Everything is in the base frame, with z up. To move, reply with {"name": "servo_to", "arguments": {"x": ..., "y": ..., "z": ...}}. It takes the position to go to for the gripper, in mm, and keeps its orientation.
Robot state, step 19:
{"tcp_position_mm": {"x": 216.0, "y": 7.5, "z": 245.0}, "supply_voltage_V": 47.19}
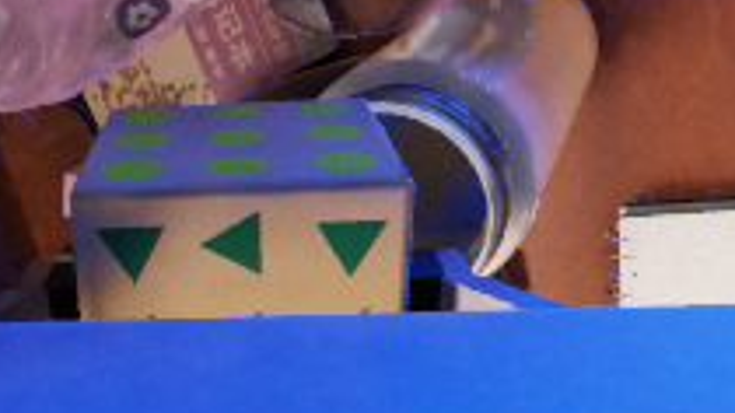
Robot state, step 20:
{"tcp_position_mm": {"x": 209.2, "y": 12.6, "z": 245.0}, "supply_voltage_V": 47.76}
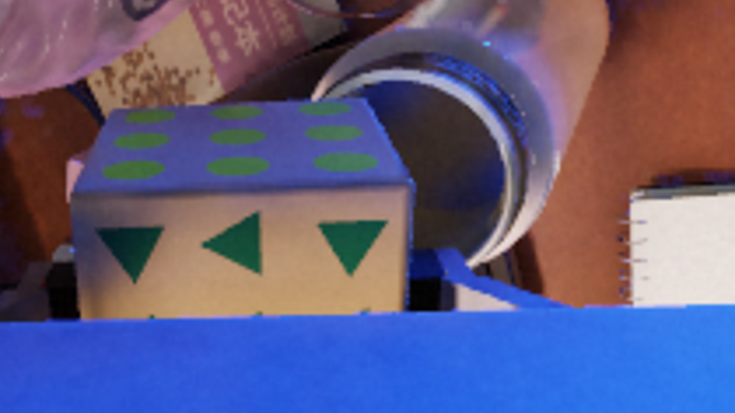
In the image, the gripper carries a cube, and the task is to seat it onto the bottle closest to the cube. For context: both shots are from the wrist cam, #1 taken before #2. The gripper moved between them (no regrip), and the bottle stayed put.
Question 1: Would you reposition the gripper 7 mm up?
{"name": "servo_to", "arguments": {"x": 209.2, "y": 12.6, "z": 252.0}}
